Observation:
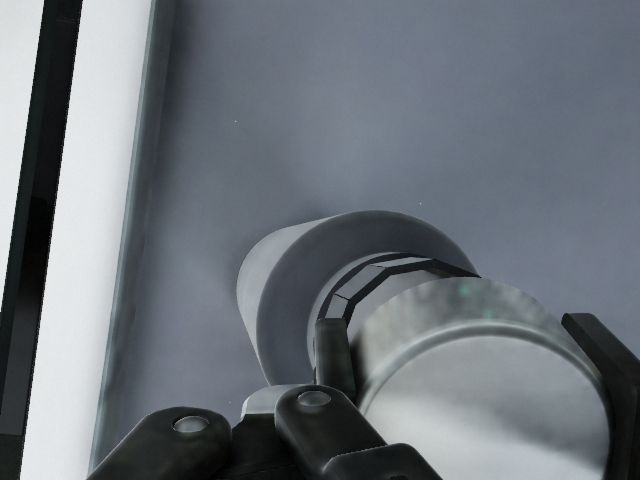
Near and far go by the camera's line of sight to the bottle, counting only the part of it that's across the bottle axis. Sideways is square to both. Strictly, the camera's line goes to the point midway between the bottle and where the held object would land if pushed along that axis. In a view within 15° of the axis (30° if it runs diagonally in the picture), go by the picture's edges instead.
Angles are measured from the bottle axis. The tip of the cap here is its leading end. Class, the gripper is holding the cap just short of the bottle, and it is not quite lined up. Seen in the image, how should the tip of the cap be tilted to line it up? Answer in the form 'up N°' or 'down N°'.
down 18°

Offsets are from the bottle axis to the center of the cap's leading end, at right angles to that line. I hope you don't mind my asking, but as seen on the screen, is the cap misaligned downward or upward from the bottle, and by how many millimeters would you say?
Downward, 3.1 mm

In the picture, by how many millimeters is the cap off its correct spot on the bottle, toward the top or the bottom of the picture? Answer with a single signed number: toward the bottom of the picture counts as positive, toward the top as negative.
+3.1 mm

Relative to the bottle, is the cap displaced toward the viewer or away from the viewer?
Away from the viewer

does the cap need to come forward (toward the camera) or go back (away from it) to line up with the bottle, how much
forward, 4.8 mm
